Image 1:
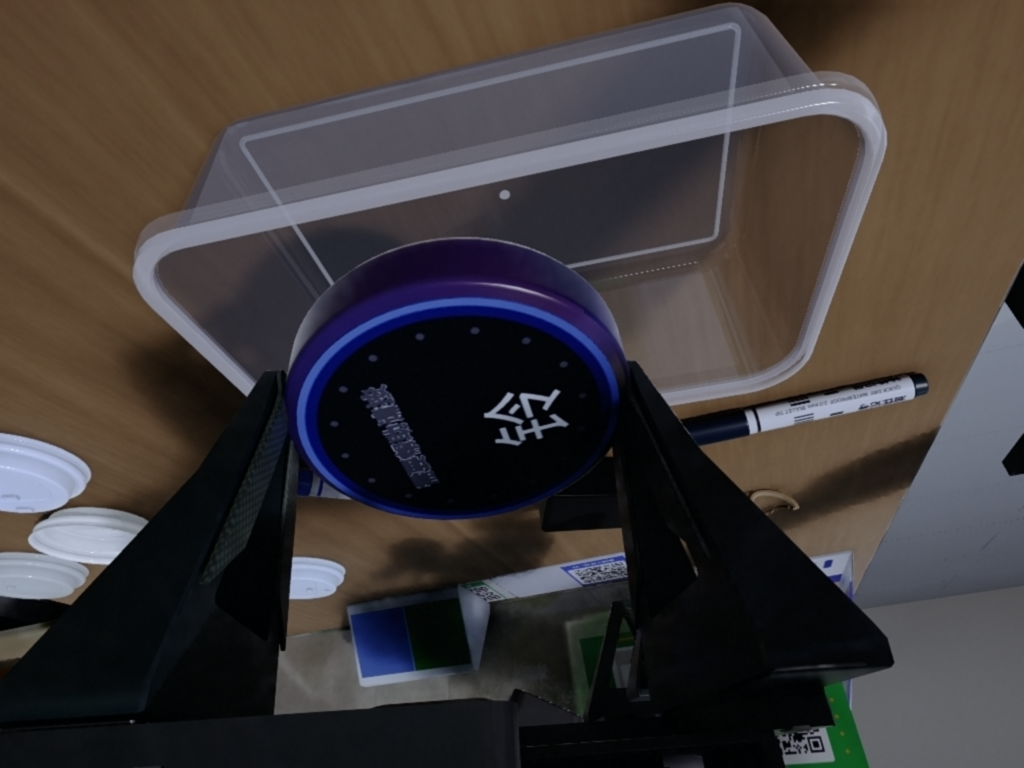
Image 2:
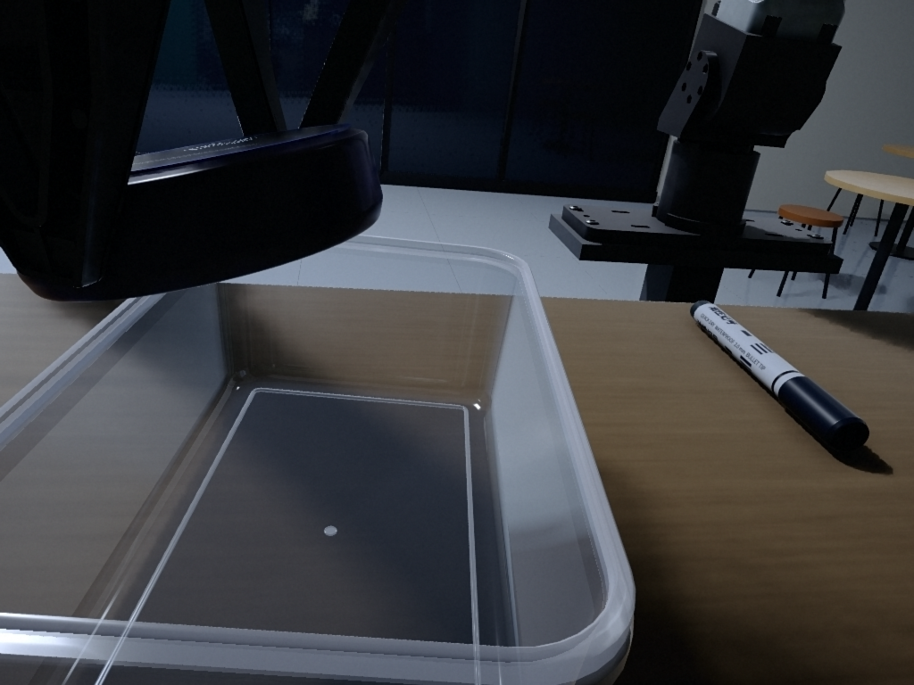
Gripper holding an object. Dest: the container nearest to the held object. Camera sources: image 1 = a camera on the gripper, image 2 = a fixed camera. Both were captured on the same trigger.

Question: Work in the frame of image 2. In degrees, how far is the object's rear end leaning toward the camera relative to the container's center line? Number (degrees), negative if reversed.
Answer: -7

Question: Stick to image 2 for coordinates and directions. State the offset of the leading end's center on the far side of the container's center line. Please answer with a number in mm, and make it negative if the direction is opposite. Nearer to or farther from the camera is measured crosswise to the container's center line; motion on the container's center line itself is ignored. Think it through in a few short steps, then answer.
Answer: Image 2: leading end at [219, 244], container at [337, 338]
Image 1: leading end at [459, 368], container at [518, 334]
Let g be the gap along the axis, d the offset away from image 2's camera, and s the offset to the right in image 2
s ≈ -28.3 mm
In image 2 it looks 21.1 mm out along the axis: 0.9 g + 0.43 d + 0.04 s = 21.1
In image 1 it looks -16.4 mm across the axis (right is positive): 0.94 d + 0.34 s = -16.4
Solving: g = 28.1 mm, d = -7.2 mm
Final answer: -7.2

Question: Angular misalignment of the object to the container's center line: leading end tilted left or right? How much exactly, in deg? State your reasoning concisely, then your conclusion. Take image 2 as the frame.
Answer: Leading end at [219, 244]
20 mm back along its center line: [194, 156]
If it were straight, that would be at [215, 157]
The difference has a component of 22.7 px left
At about 4.82 px/mm, that's 22.7 / 4.82 = 4.7 mm
Its rear end leans asin(4.7 / 20) = 14° that way, so its leading end points right
Final answer: right, 14°
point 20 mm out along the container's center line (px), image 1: [524, 386]
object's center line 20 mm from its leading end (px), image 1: [461, 422]
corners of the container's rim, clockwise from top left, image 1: [113, 263], [895, 97], [794, 382], [320, 459]
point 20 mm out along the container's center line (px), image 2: [339, 269]
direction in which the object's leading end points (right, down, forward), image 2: [0.15, 0.92, 0.37]
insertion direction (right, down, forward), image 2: [-0.11, 0.90, 0.43]
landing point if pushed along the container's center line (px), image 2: [224, 351]
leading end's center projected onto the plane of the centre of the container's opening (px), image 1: [456, 288]

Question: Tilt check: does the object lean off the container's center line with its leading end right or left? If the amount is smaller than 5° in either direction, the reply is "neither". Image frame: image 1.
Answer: neither
